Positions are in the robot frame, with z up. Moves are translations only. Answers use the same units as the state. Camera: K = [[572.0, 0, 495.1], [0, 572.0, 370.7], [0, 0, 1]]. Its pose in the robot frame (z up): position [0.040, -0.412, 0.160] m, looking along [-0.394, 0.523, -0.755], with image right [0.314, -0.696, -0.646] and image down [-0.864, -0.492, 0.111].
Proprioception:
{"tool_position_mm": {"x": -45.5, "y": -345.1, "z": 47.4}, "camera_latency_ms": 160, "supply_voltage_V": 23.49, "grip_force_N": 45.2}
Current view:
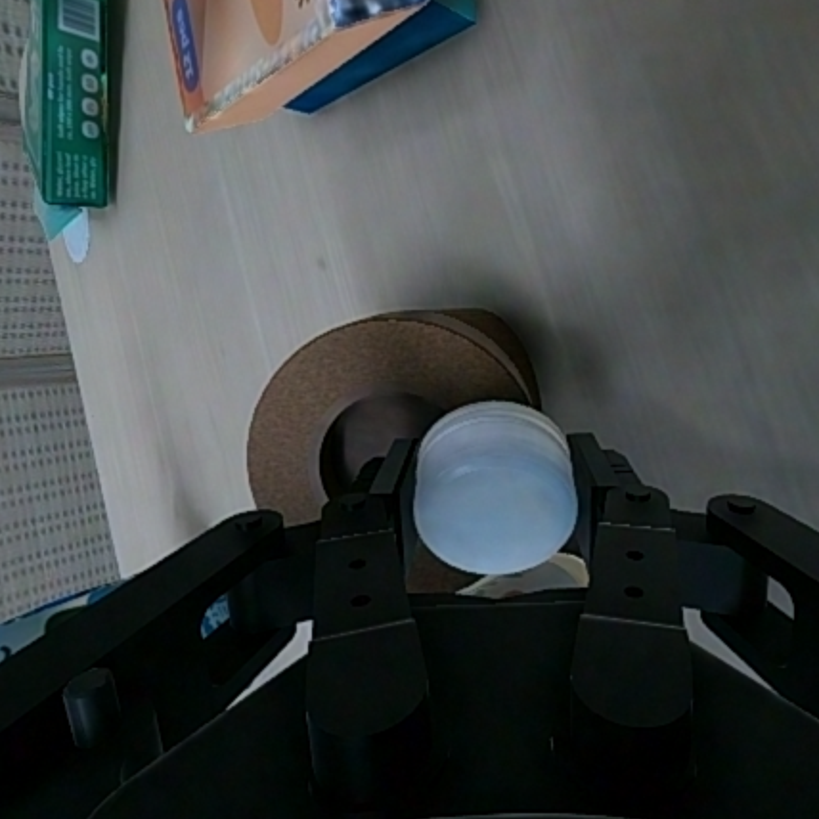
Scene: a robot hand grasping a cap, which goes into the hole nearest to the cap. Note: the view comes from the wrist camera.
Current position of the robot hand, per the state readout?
{"x": -45.5, "y": -345.1, "z": 47.4}
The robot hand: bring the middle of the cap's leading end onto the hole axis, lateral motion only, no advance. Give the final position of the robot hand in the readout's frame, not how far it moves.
{"x": -57.0, "y": -327.0, "z": 65.5}
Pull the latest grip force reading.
45.2 N
